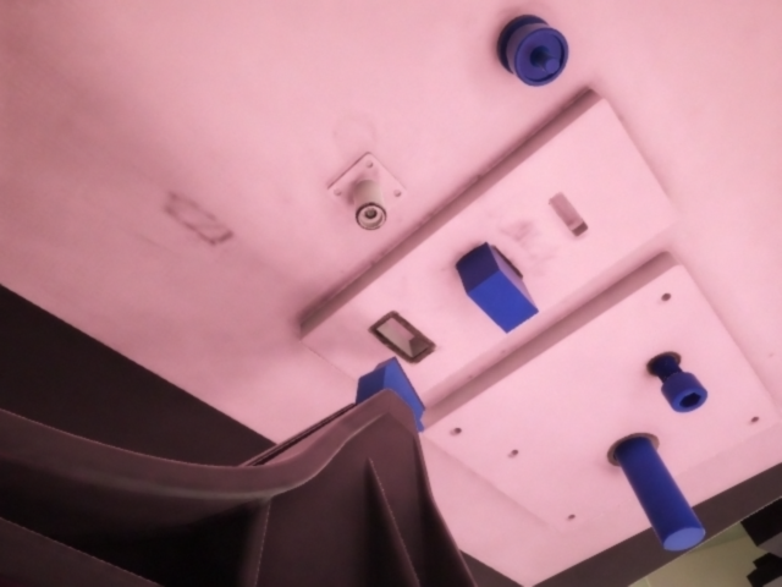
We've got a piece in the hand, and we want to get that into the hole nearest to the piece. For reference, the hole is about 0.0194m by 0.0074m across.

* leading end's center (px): x=401, y=386
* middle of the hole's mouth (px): x=402, y=339
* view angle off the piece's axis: 30°
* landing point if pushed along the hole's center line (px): x=393, y=336
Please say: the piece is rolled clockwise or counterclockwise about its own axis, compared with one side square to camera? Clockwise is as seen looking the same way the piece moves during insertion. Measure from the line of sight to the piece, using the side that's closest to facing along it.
clockwise
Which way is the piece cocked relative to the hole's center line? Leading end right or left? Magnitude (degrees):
right, 18°
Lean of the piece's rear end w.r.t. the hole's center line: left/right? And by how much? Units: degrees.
left, 18°
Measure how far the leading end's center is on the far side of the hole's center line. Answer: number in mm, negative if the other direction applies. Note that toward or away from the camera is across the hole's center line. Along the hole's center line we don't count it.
-1.8
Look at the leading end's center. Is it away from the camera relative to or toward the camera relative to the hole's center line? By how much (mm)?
toward, 1.8 mm
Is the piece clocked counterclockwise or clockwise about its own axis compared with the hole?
clockwise
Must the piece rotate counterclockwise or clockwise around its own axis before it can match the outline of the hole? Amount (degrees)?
counterclockwise, 9°
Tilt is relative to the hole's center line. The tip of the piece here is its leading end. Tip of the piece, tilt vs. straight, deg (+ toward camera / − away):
-22°
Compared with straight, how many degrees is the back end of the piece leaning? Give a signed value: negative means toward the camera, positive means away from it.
-22°
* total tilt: 28°
